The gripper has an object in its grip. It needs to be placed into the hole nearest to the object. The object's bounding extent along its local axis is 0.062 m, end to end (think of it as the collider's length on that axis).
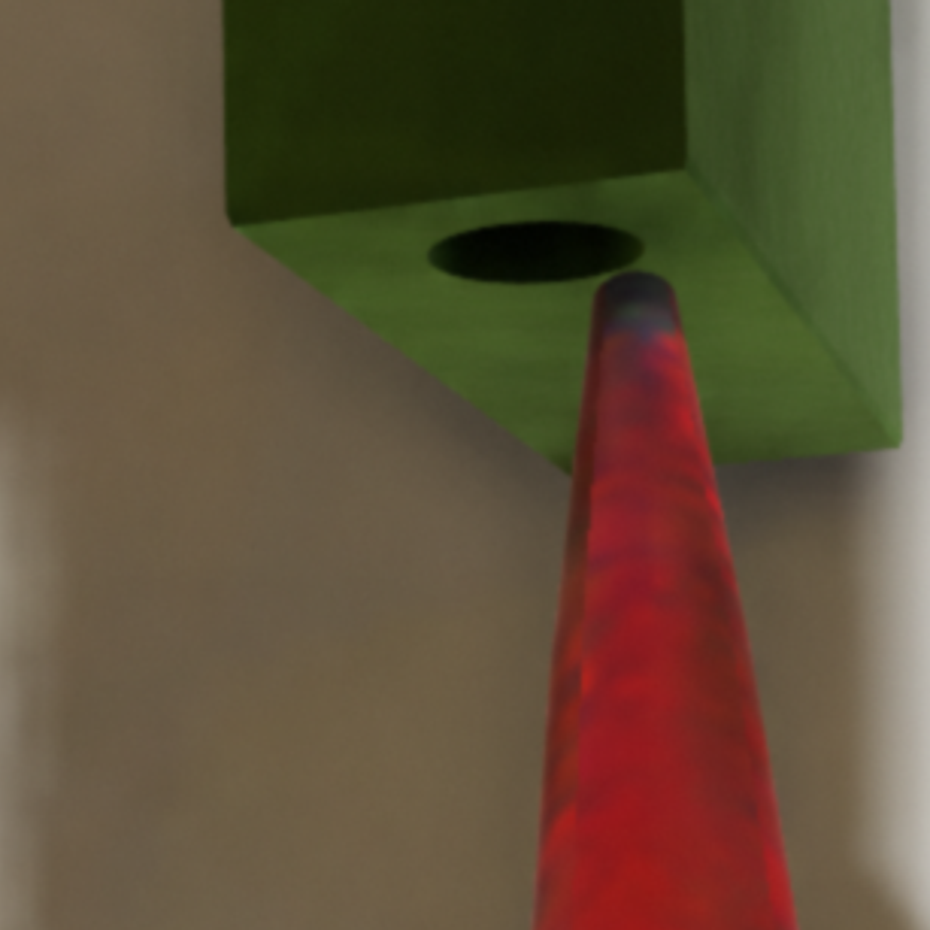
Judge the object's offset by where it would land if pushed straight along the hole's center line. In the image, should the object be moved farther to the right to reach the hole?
No
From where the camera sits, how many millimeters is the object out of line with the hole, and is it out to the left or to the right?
4 mm, to the right
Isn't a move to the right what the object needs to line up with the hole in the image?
No
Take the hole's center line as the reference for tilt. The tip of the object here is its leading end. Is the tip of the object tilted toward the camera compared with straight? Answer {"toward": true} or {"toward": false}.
{"toward": false}
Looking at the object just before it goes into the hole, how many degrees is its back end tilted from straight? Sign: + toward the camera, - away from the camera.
+30°
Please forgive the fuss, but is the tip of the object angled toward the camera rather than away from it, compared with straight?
No
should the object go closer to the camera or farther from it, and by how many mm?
farther from the camera, 2 mm
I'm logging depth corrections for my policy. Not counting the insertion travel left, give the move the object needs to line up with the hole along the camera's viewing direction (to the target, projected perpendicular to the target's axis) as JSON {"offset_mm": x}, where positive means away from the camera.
{"offset_mm": 2}
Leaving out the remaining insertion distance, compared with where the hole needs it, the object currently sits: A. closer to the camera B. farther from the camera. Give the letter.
A
